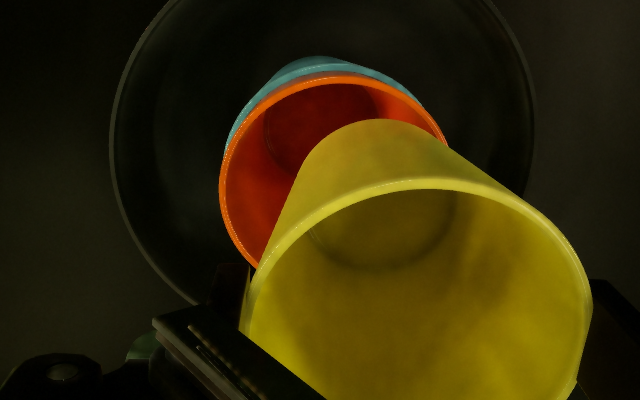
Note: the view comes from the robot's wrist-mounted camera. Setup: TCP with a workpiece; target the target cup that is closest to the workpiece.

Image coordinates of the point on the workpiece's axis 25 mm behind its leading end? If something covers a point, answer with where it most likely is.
(385, 230)
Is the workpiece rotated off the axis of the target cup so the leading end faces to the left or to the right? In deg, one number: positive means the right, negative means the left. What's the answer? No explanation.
2
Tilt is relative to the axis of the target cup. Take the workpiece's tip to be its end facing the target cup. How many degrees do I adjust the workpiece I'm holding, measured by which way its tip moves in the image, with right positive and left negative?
-2°
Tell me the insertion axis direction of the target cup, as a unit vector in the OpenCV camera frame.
[-0.07, -0.37, 0.93]
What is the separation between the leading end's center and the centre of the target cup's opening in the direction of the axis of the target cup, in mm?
2 mm
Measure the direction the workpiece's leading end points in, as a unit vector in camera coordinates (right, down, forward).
[-0.03, -0.39, 0.92]
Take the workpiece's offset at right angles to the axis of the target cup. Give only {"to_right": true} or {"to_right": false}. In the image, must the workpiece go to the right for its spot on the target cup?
{"to_right": false}
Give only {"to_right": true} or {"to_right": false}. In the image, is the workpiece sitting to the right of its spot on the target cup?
{"to_right": true}
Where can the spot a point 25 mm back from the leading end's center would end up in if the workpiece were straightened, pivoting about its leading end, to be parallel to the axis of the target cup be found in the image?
(388, 228)
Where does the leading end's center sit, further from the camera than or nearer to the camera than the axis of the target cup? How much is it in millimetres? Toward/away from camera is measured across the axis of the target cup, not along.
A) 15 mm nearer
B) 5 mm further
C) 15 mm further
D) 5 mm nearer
B
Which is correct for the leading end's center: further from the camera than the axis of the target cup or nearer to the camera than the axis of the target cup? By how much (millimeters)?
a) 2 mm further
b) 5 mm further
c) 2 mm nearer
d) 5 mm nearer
b
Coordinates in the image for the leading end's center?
(376, 197)
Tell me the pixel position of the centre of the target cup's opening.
(338, 193)
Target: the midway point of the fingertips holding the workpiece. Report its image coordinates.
(404, 292)
